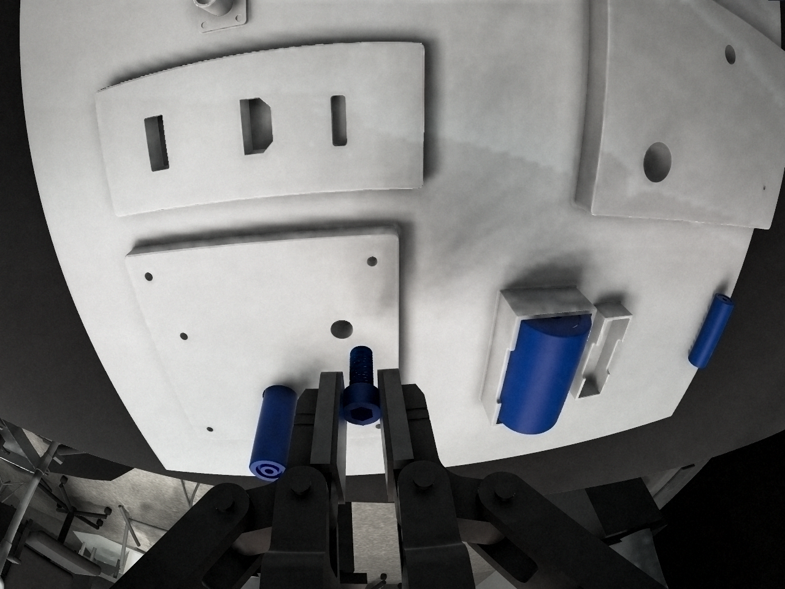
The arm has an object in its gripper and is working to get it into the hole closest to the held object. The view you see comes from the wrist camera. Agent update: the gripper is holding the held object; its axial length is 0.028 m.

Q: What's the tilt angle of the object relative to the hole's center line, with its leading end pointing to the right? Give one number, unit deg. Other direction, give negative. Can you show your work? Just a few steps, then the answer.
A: Leading end at (361, 352)
20 mm back along its center line: (361, 394)
If it were straight, that would be at (363, 391)
The difference has a component of 1.5 px to the left
At about 3.06 px/mm, that's 1.5 / 3.06 = 0.5 mm
Its rear end leans asin(0.5 / 20) = 1° that way, so its leading end points to the right
Answer: 1
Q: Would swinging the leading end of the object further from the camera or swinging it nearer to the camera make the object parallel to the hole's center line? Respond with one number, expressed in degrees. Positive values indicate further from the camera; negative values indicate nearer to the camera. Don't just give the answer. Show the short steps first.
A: Leading end at (361, 352)
20 mm back along its center line: (361, 394)
If it were straight, that would be at (363, 391)
The difference has a component of 3.7 px further from the camera
At about 2.14 px/mm, that's 3.7 / 2.14 = 1.7 mm
Its rear end leans asin(1.7 / 20) = 5° that way, so its leading end points nearer to the camera
Answer: 5
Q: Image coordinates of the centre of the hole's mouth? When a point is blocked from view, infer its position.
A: (341, 329)
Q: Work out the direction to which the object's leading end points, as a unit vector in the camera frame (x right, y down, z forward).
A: [-0.07, -0.57, 0.82]
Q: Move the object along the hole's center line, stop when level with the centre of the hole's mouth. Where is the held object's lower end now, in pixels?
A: (360, 329)
